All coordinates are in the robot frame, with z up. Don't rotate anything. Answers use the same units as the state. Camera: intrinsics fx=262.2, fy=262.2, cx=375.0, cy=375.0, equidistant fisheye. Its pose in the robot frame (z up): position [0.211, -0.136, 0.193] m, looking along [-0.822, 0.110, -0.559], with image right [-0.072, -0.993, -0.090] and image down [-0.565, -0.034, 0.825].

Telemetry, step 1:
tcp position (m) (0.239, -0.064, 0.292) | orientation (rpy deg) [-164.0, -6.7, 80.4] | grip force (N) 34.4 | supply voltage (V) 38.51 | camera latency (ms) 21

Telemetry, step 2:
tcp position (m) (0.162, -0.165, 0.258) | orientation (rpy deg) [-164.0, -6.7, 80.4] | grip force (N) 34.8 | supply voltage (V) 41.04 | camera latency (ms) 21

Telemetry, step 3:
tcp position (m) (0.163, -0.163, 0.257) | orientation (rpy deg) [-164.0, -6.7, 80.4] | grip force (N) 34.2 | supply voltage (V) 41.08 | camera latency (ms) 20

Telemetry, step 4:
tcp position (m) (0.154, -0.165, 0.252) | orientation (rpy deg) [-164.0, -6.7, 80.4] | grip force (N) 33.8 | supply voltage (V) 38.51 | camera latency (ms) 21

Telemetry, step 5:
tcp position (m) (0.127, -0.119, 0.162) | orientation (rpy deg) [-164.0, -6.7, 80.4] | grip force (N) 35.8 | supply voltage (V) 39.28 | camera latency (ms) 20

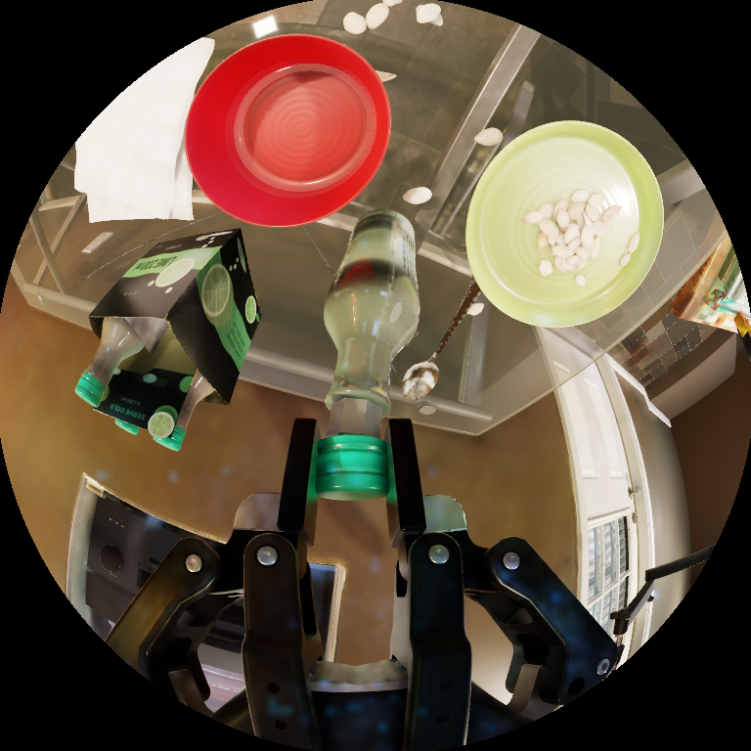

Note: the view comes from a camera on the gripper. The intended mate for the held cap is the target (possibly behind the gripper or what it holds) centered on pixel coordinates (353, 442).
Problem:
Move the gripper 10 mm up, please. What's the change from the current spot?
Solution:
(0.000, 0.000, 0.010)
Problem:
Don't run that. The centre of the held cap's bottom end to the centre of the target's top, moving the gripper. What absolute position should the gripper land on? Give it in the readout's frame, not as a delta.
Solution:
(0.122, -0.118, 0.158)
